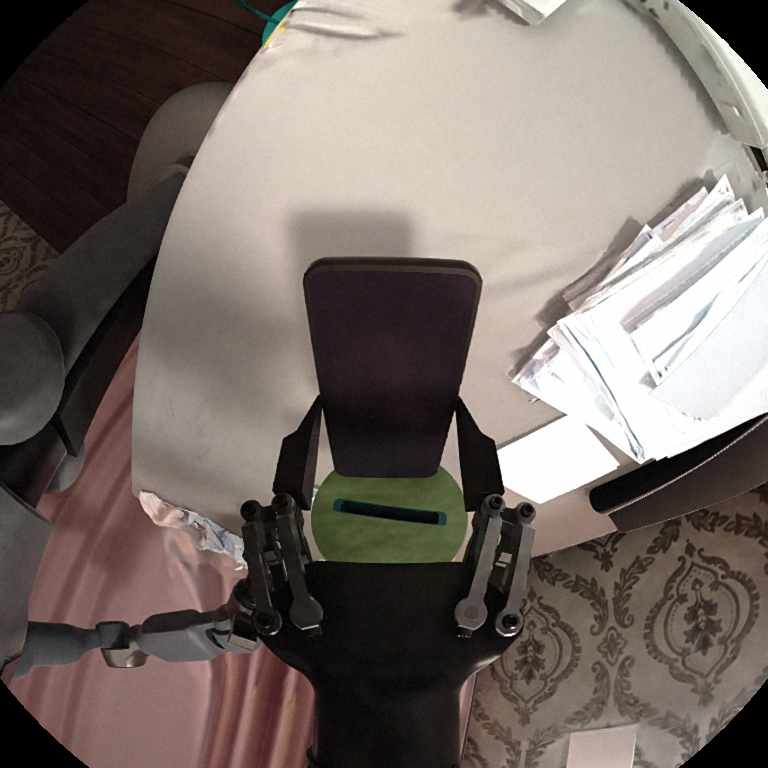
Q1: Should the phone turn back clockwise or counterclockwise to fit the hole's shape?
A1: clockwise

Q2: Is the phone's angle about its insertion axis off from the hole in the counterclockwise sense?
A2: Yes.

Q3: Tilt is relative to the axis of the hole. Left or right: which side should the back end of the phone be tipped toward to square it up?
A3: Left

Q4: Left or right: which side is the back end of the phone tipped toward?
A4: Right

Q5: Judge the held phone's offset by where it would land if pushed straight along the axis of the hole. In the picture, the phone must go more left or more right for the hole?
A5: More right

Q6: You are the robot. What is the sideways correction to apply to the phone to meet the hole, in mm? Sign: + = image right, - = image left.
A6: +2.1 mm

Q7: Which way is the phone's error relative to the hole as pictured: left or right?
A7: Left

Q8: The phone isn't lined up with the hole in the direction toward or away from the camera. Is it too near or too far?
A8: Too far

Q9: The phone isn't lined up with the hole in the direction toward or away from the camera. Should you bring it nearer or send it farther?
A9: Nearer
